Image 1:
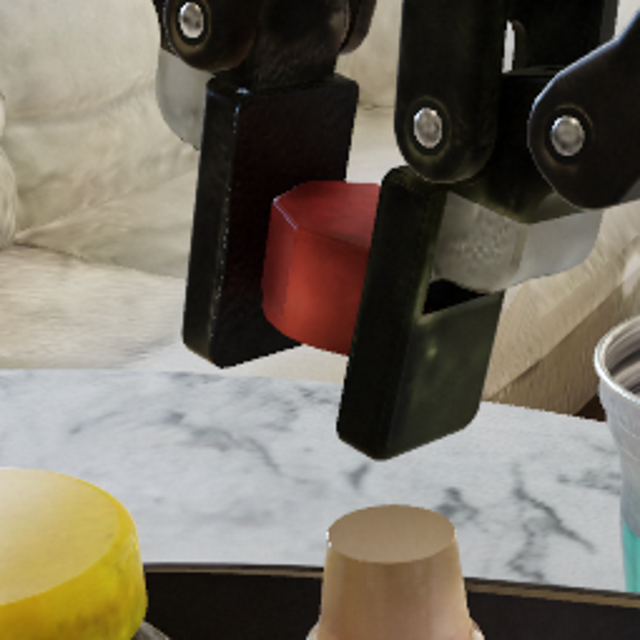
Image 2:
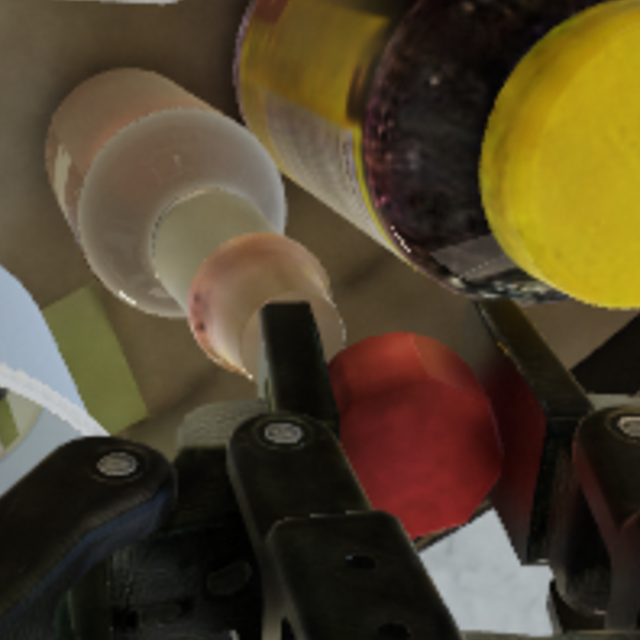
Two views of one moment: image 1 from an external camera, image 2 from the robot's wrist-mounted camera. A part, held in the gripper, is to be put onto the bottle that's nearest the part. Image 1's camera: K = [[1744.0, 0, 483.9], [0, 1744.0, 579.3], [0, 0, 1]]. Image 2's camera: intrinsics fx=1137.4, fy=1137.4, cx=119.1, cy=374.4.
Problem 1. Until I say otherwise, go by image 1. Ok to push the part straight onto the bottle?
No. Tilt the part's tail end 11° left and 4° away from the camera, pivoting on its leading end. Move the part 4 mm right and 3 mm towards the camera. Then push it straight on.
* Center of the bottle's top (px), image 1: [391, 532]
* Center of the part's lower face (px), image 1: [354, 318]
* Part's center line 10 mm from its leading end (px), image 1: [366, 247]
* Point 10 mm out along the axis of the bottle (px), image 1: [389, 467]
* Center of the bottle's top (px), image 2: [292, 342]
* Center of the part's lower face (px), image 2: [390, 410]
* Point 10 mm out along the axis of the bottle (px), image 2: [311, 364]
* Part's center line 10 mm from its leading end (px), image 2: [404, 446]
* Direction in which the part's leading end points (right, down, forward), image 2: [0.03, -0.45, 0.89]
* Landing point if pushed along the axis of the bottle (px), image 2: [322, 338]
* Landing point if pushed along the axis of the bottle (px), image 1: [362, 523]
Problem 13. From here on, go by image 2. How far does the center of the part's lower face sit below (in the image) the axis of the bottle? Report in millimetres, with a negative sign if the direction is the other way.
-1
